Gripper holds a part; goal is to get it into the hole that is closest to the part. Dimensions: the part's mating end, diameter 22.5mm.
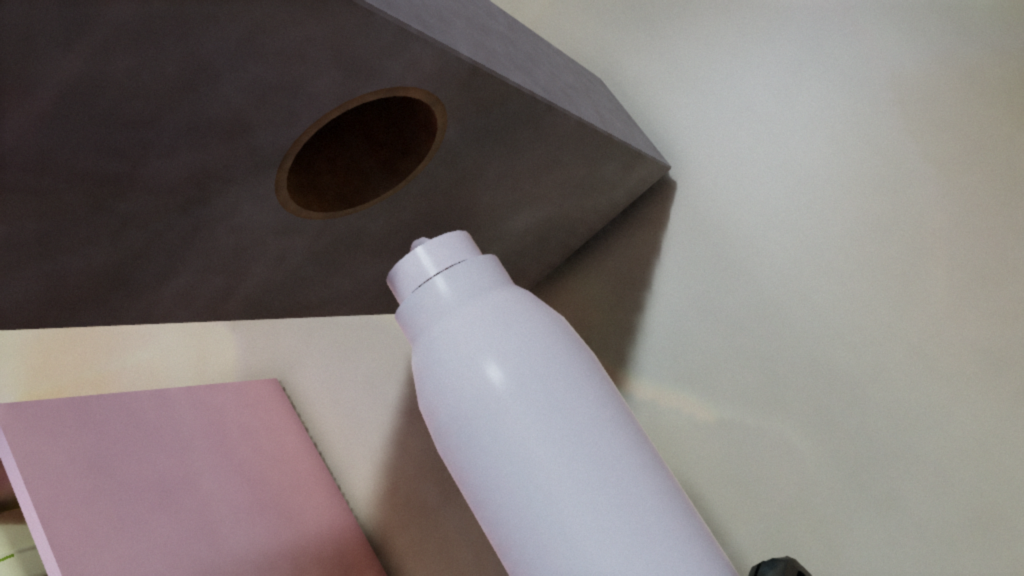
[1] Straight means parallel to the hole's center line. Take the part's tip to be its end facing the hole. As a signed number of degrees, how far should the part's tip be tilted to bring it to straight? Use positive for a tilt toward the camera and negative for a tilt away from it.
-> -4°
